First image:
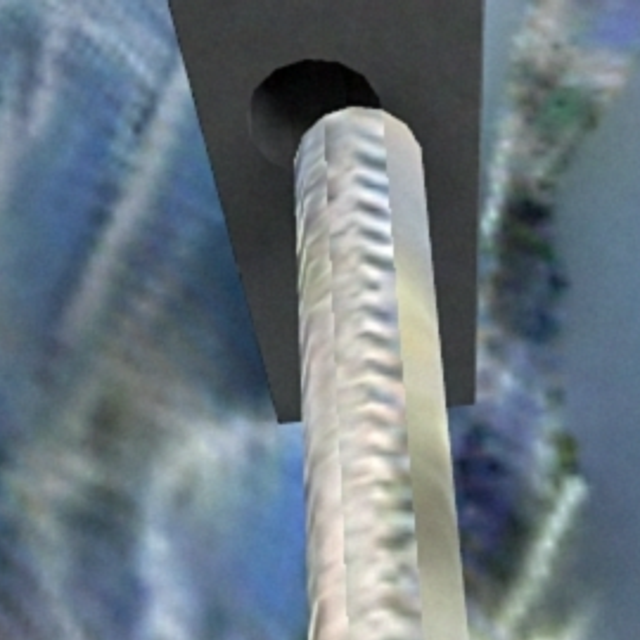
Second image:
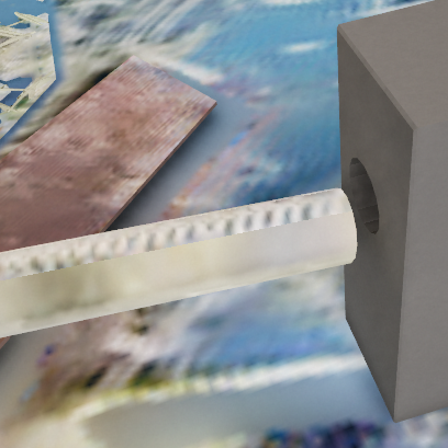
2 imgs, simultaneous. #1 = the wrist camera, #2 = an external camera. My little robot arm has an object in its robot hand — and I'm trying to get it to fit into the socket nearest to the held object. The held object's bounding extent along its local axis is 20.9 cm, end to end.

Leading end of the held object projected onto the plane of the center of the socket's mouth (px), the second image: [372, 217]
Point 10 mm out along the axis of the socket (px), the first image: [317, 176]
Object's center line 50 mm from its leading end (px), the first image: [375, 450]
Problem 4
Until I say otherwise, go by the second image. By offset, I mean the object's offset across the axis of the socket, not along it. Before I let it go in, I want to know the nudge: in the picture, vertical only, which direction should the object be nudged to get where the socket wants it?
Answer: Up
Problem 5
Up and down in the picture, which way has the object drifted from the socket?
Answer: Down
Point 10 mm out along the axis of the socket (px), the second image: [324, 206]
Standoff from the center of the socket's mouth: 7 mm
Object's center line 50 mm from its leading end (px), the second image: [134, 267]
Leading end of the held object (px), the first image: [358, 166]
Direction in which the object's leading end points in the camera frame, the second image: [0.97, -0.19, 0.18]
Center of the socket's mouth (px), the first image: [314, 120]
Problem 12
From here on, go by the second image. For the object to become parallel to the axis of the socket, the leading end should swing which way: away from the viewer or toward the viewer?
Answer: Toward
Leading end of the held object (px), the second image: [344, 225]
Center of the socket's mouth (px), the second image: [363, 195]
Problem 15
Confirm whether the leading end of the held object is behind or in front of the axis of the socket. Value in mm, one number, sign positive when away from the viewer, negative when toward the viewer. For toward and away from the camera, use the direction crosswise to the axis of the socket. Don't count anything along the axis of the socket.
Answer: -3
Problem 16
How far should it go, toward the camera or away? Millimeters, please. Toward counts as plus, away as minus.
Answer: -3 mm
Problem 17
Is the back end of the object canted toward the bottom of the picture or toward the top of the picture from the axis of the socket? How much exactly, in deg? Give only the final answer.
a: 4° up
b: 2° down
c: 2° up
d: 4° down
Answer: a
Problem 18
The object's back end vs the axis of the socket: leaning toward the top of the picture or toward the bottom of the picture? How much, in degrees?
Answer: Up, 4°
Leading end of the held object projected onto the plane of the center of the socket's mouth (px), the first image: [356, 126]
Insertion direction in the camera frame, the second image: [0.96, -0.26, 0.10]
